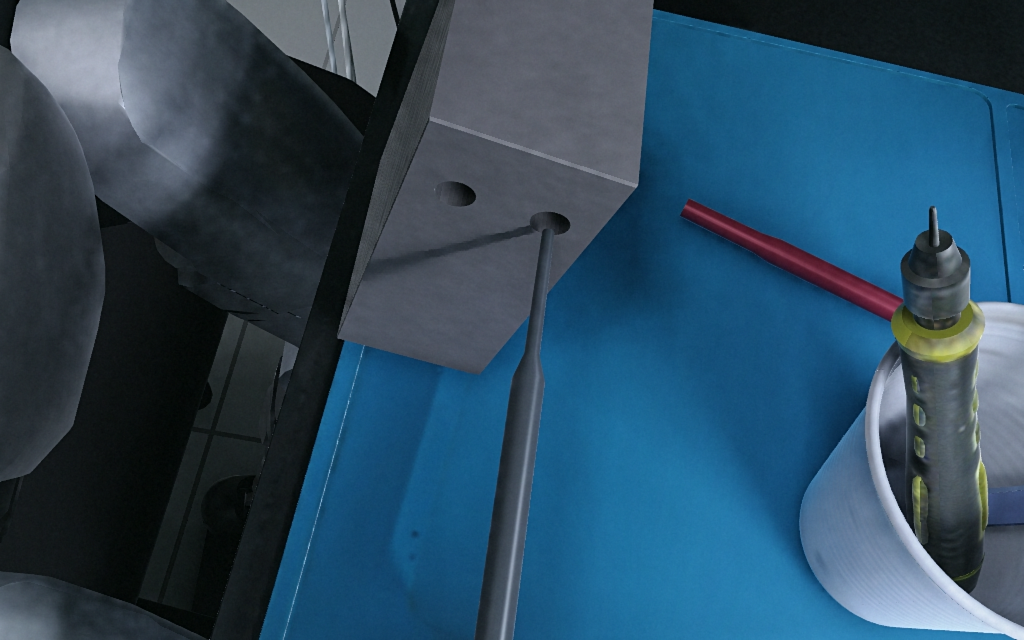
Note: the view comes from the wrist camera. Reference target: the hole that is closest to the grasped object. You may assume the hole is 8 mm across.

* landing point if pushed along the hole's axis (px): (549, 224)
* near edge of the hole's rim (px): (551, 211)
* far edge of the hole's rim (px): (548, 234)

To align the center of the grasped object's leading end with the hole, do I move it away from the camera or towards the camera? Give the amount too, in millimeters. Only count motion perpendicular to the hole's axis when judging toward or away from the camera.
towards, 0.2 mm

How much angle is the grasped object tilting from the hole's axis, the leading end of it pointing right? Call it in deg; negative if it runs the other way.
0
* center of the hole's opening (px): (549, 223)
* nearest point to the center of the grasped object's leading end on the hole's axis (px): (548, 231)
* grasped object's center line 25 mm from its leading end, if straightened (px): (532, 347)
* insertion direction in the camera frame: [0.13, -0.88, 0.46]
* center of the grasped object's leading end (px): (548, 232)

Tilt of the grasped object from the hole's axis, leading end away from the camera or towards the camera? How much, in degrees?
away, 5°
